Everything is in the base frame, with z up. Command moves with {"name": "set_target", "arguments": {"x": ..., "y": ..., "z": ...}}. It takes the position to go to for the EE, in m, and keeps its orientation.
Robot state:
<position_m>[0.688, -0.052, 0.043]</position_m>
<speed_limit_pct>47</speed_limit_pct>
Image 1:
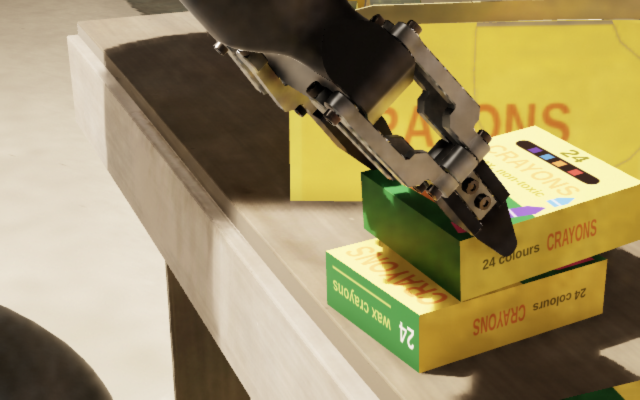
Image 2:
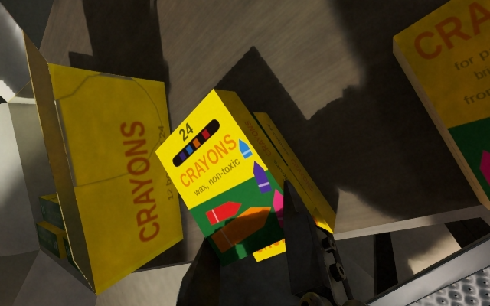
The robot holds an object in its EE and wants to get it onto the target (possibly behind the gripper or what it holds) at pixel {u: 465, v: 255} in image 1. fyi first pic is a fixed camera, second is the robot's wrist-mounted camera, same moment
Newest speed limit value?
47%
